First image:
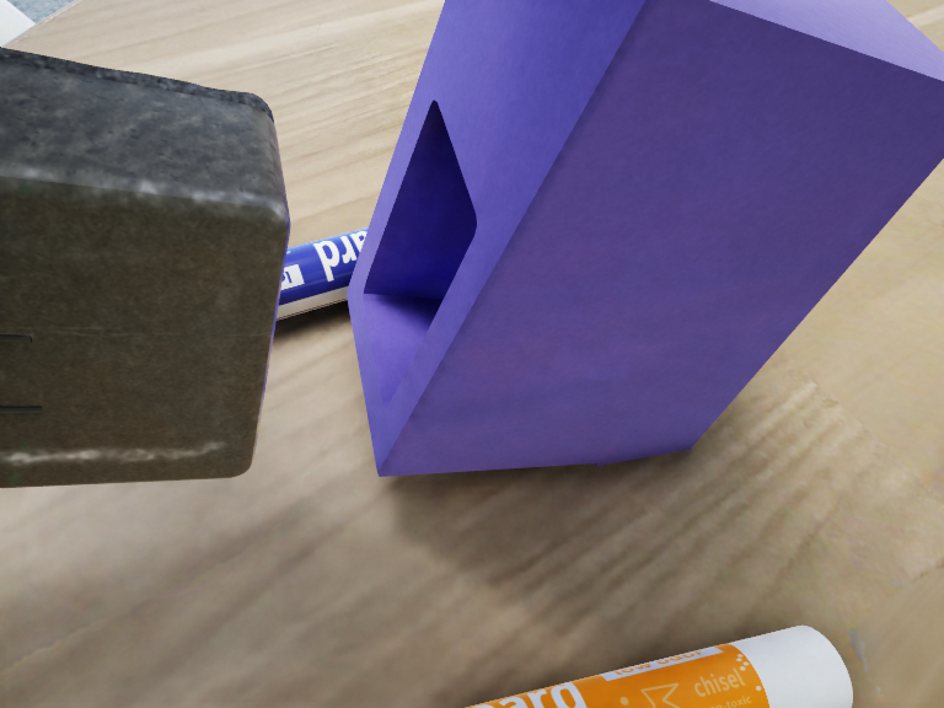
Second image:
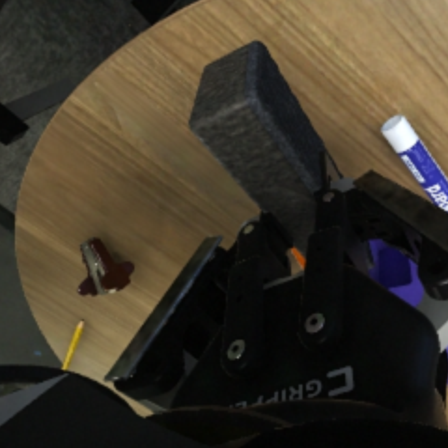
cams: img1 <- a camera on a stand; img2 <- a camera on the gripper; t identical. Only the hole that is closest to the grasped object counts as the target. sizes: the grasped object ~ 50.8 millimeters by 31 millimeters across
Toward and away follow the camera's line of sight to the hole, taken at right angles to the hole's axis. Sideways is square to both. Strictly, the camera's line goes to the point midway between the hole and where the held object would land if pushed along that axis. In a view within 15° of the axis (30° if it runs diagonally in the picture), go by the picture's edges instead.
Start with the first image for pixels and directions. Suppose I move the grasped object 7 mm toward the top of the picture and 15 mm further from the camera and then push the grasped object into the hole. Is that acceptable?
No. Roll the grasped object 10° clockwise, as seen from its rear end. Then make that move, and slide it straight in.

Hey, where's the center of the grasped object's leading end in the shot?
(264, 299)

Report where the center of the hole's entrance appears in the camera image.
(407, 267)

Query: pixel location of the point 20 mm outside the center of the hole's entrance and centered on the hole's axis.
(299, 258)

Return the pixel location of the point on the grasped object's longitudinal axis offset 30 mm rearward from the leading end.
(24, 284)

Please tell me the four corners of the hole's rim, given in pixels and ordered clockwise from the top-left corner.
(434, 92), (480, 227), (384, 414), (361, 292)

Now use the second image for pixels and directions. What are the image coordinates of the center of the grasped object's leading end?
(345, 242)

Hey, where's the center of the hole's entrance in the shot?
(383, 251)

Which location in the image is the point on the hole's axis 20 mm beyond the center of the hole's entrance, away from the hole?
(372, 235)

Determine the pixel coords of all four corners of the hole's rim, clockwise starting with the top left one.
(359, 224), (403, 213), (412, 284), (361, 293)

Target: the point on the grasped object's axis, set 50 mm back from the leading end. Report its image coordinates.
(309, 191)

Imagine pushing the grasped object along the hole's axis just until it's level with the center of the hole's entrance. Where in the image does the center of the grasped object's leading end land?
(362, 264)

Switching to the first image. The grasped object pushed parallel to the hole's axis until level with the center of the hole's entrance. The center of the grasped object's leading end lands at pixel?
(434, 308)
